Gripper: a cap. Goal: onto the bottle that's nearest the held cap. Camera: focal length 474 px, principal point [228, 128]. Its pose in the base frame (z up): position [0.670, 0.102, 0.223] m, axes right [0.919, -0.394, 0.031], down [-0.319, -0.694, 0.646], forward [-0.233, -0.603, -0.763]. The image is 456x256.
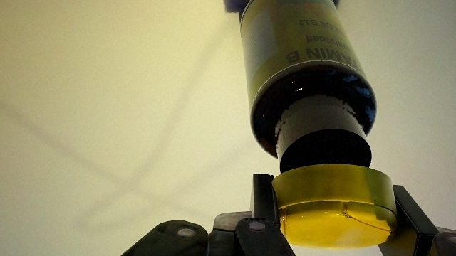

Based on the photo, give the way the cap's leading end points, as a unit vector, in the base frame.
[0.23, 0.33, -0.91]
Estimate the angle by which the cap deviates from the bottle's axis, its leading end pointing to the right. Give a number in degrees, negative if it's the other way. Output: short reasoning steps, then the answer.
Leading end at [330, 186]
10 mm back along its center line: [331, 215]
If it were straight, that would be at [336, 209]
The difference has a component of 6.4 px to the left
At about 3.16 px/mm, that's 6.4 / 3.16 = 2.0 mm
Its back end leans asin(2.0 / 10) = 12° that way, so its leading end points to the right
Answer: +12
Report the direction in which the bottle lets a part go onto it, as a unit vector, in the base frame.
[0.00, 0.00, -1.00]
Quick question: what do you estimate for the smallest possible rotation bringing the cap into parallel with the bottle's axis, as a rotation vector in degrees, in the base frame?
[-19, 14, 0]
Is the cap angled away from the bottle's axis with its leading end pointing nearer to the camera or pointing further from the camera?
nearer
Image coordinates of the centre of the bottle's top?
[325, 163]
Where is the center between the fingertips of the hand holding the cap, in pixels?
[323, 204]
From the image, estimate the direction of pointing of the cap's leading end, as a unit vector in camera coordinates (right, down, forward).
[0.06, -0.89, 0.45]
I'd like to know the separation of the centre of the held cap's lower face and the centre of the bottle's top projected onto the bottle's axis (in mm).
10.5 mm
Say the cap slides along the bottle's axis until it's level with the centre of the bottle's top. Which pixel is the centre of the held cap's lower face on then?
[324, 164]
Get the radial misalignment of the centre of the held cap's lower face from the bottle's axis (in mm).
0.4 mm
